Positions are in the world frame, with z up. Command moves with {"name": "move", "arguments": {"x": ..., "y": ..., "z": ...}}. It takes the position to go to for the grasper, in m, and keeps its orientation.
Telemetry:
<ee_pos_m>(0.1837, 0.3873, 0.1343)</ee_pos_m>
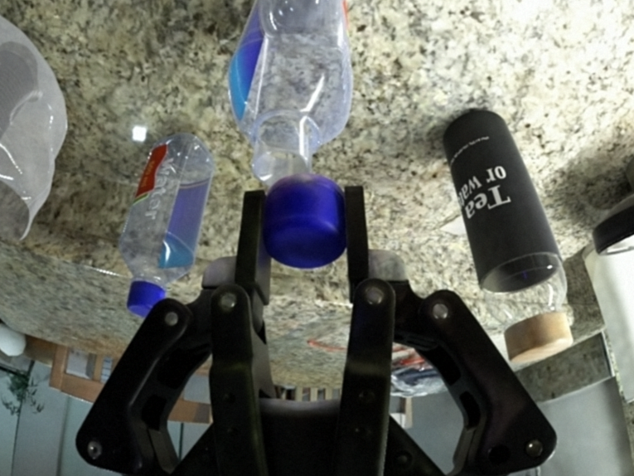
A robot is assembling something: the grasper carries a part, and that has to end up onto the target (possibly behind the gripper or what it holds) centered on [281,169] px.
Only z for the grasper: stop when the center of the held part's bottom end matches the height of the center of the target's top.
{"name": "move", "arguments": {"x": 0.1837, "y": 0.3873, "z": 0.1156}}

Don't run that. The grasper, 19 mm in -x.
{"name": "move", "arguments": {"x": 0.1647, "y": 0.3873, "z": 0.1343}}
